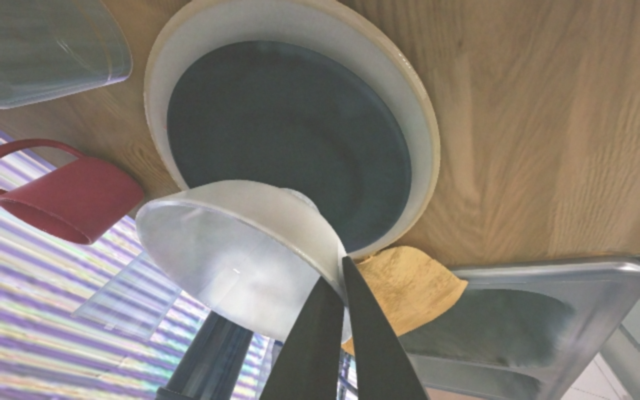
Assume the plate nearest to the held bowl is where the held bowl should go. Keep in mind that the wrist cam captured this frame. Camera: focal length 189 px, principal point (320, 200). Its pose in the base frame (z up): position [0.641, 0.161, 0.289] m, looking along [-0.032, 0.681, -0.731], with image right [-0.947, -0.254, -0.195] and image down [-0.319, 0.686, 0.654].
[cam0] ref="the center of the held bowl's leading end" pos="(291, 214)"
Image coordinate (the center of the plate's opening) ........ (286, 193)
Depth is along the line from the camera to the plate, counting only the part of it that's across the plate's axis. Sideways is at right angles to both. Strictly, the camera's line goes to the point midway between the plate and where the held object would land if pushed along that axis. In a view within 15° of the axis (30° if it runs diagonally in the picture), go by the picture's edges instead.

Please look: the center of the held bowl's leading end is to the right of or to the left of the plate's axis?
Right
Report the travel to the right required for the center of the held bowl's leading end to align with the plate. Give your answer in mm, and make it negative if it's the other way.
-12.5
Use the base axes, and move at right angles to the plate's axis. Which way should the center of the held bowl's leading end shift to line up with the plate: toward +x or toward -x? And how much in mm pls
+x, 9.6 mm
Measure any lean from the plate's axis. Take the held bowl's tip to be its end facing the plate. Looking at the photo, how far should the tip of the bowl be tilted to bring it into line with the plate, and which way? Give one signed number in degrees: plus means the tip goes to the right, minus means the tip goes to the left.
-7°
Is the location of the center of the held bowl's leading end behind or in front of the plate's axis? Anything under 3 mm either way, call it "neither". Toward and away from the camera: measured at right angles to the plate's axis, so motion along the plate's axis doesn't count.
Behind
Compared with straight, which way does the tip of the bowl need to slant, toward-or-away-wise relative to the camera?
Toward the camera
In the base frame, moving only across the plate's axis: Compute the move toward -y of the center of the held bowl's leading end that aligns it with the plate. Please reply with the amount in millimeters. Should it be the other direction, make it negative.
19.5
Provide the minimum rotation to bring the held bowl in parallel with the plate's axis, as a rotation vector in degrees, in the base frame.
[-3, -7, 0]
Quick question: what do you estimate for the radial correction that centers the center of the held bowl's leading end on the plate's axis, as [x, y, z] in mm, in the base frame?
[9.6, -19.5, 0.0]
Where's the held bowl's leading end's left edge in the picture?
(263, 198)
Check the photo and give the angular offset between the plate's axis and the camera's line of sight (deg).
45°
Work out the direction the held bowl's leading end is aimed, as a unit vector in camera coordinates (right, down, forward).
[0.29, -0.58, 0.76]
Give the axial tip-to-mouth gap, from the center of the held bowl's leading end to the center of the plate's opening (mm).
6.0 mm
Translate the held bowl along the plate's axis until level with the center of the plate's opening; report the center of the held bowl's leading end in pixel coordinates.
(293, 210)
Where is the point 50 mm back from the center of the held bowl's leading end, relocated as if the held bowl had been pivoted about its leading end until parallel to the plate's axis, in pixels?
(272, 258)
